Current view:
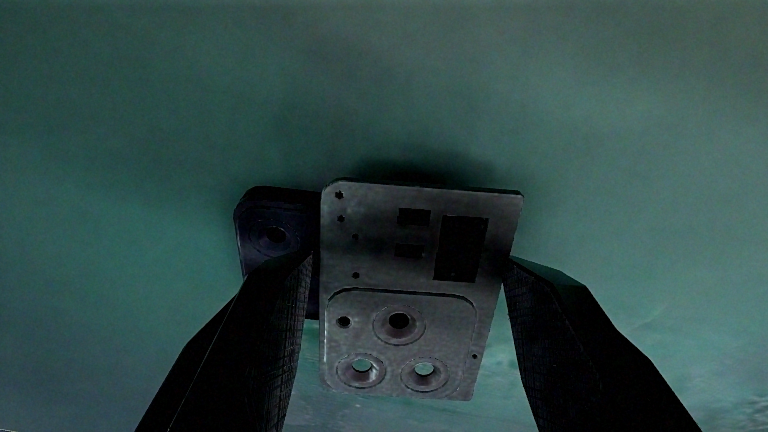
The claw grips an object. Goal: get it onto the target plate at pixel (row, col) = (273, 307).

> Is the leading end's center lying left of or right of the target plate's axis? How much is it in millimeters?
right, 31.4 mm
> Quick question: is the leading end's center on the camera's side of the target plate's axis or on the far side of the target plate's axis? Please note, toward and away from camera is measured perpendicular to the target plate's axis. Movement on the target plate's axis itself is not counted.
camera's side
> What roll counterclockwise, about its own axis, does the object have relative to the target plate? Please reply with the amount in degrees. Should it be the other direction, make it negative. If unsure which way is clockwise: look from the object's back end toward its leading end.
2
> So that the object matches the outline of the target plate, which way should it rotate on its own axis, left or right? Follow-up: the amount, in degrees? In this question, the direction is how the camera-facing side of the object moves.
right, 2°
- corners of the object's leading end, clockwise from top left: (321,175), (523,190), (469,395), (319,386)
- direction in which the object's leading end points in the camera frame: [0.01, -0.44, 0.90]
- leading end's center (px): (407,302)
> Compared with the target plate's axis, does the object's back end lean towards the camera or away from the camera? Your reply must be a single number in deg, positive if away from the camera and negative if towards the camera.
-10
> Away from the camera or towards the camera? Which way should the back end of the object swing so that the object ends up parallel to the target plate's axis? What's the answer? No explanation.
away
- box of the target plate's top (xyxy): [228, 202, 383, 329]
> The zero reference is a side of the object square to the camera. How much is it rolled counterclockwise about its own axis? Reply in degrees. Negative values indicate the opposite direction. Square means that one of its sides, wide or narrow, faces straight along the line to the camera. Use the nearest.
-9
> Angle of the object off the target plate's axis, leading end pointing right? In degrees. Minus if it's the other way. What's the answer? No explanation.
-1
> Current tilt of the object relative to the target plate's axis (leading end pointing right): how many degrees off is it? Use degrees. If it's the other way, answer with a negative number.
-1
